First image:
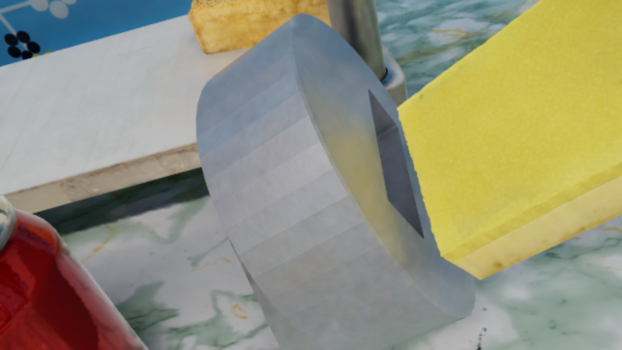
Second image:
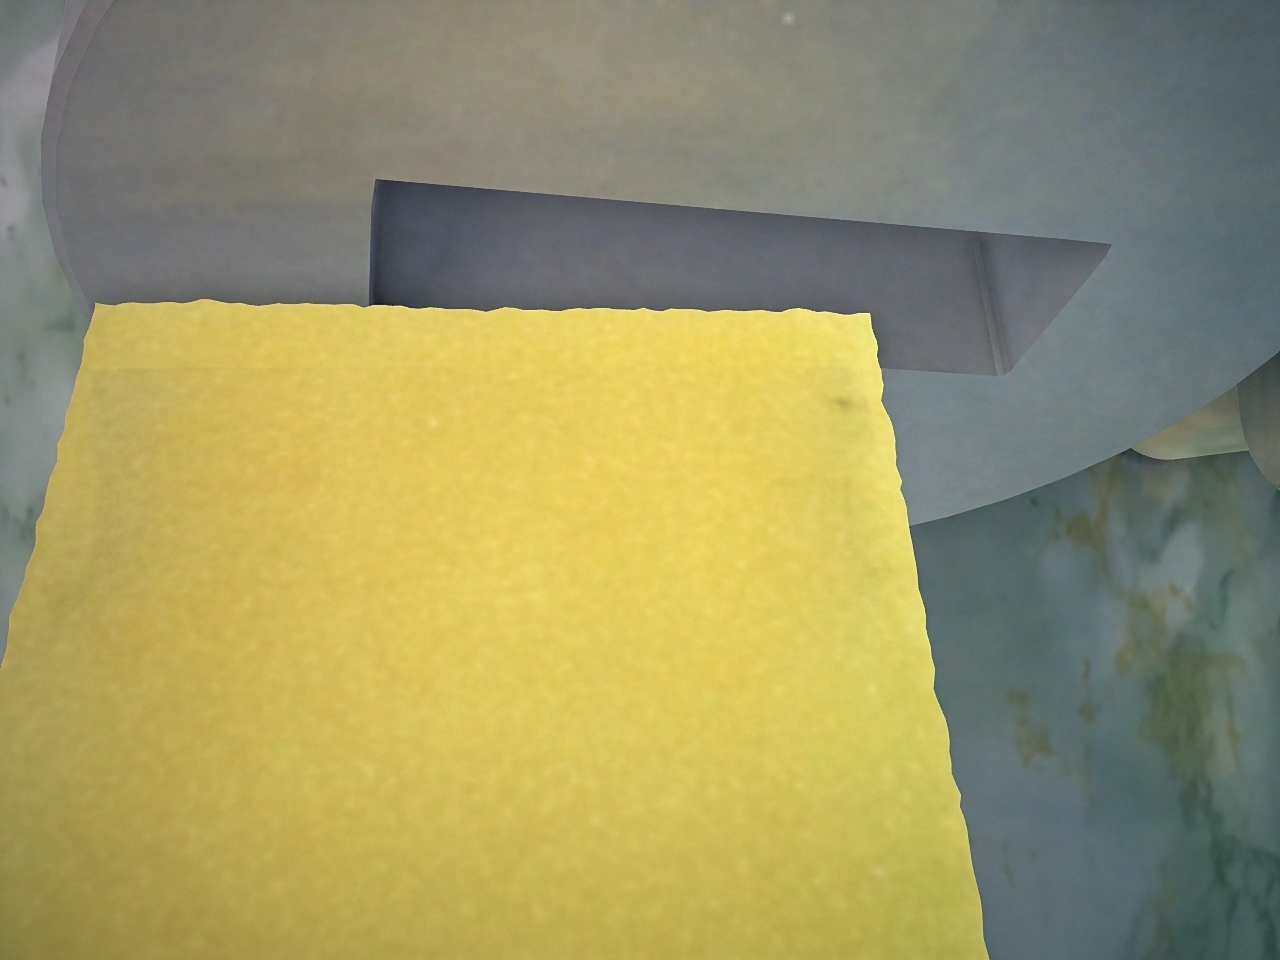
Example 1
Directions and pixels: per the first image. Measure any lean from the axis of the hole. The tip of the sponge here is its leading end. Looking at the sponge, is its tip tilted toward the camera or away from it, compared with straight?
away
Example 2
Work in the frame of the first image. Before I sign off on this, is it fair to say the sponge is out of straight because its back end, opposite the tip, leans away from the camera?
No
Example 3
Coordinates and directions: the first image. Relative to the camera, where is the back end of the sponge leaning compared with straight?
Toward the camera
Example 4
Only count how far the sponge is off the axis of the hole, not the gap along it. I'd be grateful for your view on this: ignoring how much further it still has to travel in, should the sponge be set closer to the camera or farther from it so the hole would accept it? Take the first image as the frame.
farther
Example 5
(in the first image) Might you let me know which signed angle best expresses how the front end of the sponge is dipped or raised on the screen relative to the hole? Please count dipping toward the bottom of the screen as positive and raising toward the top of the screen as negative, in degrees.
+4°
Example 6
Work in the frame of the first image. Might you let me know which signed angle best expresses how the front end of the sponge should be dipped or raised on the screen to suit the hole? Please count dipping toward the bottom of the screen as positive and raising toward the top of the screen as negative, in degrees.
-4°
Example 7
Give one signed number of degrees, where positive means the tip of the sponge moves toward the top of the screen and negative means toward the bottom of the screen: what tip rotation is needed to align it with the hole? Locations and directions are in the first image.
4
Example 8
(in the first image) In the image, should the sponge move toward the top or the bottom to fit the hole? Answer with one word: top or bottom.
top
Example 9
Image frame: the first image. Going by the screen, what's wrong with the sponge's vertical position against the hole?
It's low
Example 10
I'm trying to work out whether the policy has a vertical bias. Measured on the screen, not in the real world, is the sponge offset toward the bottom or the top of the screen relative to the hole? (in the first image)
Bottom
